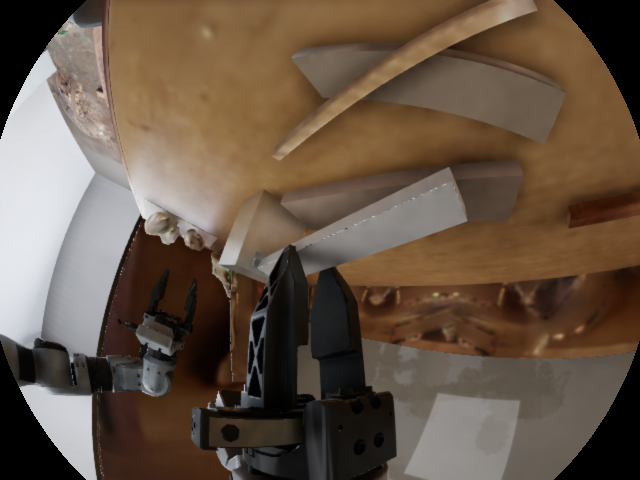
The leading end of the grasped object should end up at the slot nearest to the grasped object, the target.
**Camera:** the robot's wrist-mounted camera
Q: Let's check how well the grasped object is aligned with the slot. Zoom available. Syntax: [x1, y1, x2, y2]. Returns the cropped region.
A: [220, 200, 350, 330]
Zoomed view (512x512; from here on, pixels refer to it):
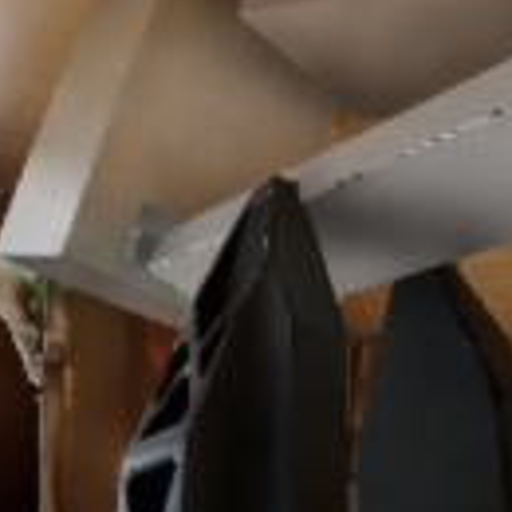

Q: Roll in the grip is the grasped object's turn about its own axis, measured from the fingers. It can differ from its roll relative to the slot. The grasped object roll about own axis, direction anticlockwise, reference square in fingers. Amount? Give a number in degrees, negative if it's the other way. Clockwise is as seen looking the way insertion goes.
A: -14

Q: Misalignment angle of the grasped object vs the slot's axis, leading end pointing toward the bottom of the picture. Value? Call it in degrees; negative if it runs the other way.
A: 11

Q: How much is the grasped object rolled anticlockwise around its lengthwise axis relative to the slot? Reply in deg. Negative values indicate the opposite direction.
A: -11

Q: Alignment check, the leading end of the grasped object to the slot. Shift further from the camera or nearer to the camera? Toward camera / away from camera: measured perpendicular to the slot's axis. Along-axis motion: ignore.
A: nearer

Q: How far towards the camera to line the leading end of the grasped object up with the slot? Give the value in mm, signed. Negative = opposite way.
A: 2.0

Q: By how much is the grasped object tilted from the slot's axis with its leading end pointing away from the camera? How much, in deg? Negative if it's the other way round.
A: 3
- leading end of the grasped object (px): (200, 280)
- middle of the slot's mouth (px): (185, 251)
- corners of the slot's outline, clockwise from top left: (143, 201), (242, 248), (226, 299), (124, 255)
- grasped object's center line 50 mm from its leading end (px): (374, 216)
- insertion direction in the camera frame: [-0.68, 0.08, 0.73]
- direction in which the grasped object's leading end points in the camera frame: [-0.63, 0.28, 0.72]
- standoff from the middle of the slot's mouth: 1.8 mm
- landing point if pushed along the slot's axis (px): (194, 280)
